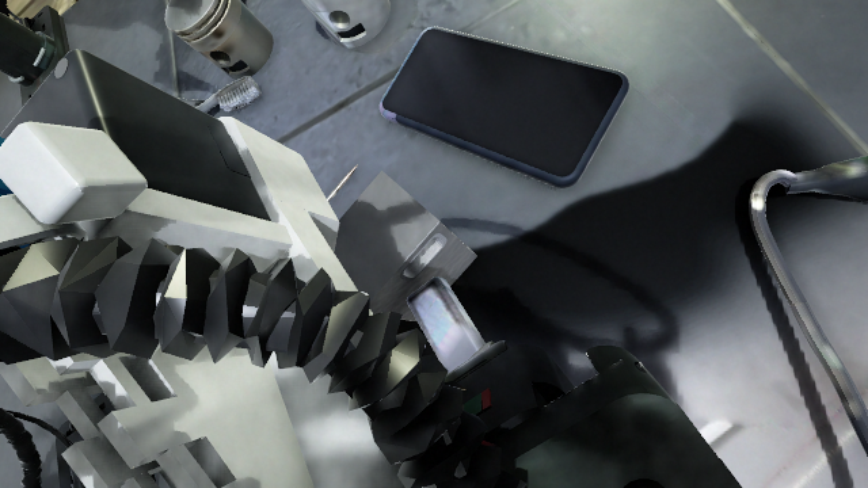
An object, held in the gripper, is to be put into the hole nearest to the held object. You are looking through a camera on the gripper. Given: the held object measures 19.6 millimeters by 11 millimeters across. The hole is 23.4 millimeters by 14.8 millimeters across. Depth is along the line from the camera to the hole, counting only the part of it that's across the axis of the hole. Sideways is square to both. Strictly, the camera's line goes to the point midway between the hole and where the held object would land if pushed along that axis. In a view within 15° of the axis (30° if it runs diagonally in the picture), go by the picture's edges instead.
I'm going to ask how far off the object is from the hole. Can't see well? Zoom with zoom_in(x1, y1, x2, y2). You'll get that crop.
zoom_in(300, 180, 520, 400)
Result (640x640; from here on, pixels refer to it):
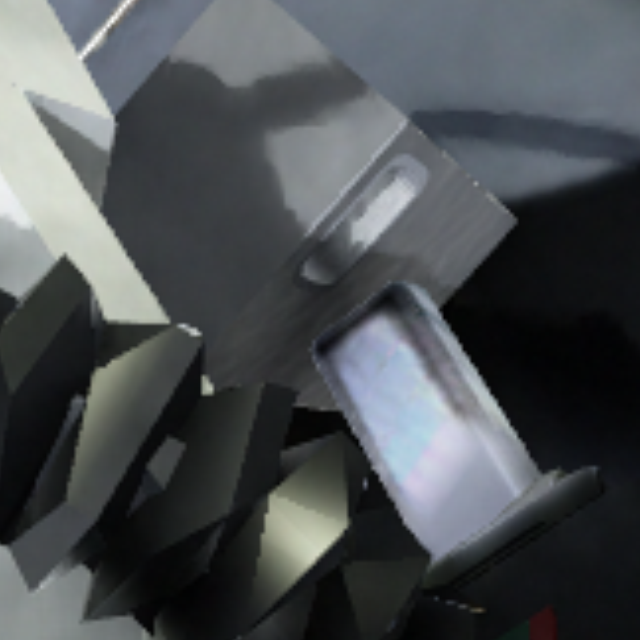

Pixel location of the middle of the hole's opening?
[362, 226]

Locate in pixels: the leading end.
[361, 311]

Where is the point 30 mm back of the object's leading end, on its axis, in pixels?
[462, 480]

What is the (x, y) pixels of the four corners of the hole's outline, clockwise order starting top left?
[395, 159], [424, 183], [332, 287], [295, 273]

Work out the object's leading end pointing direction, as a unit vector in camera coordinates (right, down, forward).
[-0.50, -0.78, 0.38]

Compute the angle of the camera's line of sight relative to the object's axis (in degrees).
73°

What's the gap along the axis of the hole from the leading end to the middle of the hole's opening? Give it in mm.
9.6 mm

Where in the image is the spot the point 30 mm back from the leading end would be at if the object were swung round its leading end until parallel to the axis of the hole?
[497, 448]

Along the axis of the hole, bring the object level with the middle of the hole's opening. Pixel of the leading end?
[322, 271]

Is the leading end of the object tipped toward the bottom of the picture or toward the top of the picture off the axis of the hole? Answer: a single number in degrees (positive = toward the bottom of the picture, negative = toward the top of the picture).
-13

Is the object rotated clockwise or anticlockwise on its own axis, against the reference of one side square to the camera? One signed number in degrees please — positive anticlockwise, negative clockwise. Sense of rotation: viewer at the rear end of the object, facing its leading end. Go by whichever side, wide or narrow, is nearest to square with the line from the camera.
17

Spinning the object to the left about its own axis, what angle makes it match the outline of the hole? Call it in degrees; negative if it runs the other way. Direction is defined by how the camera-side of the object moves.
-3

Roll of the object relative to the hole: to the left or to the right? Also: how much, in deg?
Left, 3°

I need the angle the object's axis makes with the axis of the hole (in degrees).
14°
